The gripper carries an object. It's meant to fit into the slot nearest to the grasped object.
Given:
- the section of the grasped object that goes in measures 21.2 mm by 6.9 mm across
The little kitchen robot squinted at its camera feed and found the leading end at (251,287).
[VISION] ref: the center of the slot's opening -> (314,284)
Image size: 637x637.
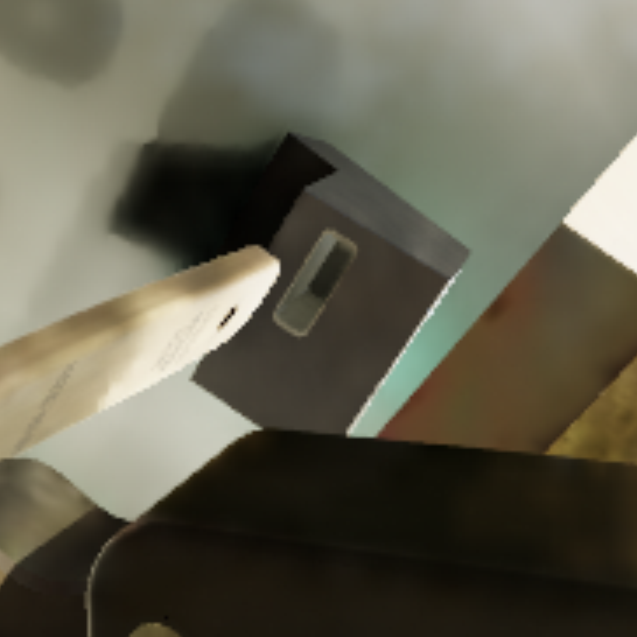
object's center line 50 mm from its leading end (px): (147,340)
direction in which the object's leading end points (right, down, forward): [0.47, -0.16, 0.87]
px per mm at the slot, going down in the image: 4.6
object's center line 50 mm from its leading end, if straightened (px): (166,345)
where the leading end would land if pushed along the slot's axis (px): (277,269)
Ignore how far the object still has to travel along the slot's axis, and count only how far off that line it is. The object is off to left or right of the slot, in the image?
Left
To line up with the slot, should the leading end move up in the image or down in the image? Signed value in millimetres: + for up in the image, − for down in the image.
-2.6
